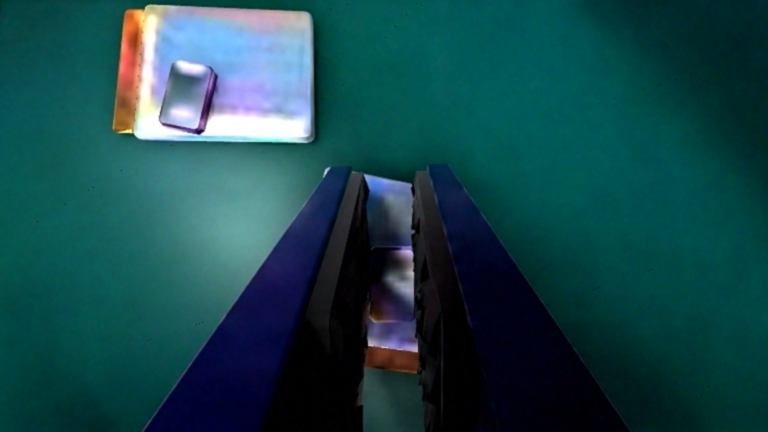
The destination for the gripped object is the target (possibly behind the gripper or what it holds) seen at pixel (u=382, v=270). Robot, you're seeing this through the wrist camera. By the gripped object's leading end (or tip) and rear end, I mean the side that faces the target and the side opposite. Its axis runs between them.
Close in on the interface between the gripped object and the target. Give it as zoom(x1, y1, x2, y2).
zoom(170, 42, 560, 432)
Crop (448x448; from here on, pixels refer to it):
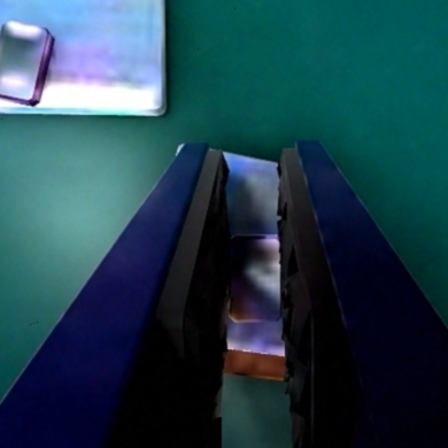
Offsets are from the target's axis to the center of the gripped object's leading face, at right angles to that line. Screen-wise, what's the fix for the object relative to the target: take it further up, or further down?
Take it further up on the screen.
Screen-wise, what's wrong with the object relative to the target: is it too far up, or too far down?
It's too far down on the screen.
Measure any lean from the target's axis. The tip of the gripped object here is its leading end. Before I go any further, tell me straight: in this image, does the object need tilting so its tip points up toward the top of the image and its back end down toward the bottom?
No
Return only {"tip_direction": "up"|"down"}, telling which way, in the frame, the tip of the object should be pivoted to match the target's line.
{"tip_direction": "down"}
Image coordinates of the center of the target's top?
[243, 262]
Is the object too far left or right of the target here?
right
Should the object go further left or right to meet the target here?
left
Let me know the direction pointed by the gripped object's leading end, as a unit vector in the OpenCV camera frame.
[0.02, -0.04, 1.00]
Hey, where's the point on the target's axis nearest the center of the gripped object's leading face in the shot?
[245, 263]
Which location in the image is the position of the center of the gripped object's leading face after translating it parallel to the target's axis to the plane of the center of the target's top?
[253, 274]
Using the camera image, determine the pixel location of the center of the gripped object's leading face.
[255, 276]
